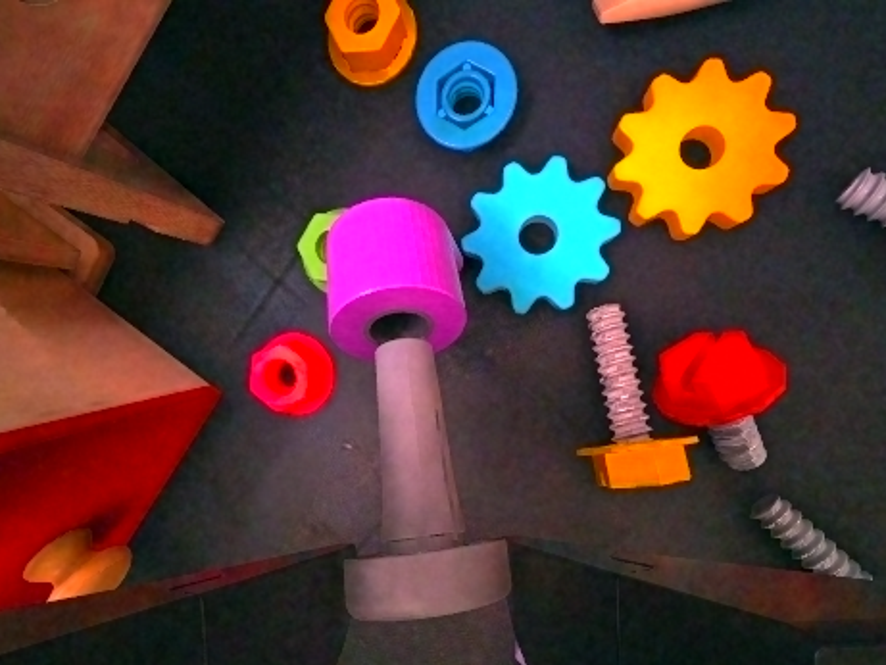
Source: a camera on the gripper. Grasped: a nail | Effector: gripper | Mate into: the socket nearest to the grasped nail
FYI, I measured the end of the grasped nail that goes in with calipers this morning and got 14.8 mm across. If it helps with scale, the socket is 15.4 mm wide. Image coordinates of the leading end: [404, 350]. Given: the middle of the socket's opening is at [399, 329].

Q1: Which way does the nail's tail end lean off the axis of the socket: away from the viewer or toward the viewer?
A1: away
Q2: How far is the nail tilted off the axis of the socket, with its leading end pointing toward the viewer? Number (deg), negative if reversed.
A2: 5
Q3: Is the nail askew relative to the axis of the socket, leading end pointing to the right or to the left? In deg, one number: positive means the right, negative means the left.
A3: 1
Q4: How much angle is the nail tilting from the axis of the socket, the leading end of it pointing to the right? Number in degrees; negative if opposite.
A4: 1
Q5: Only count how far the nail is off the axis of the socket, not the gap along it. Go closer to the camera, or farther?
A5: Farther.
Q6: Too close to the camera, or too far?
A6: Too close.
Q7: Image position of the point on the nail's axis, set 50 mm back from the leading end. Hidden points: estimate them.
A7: [428, 574]
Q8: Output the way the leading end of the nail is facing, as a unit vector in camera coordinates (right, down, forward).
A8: [-0.12, -0.92, 0.37]
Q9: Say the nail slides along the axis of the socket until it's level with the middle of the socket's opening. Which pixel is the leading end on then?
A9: [401, 325]
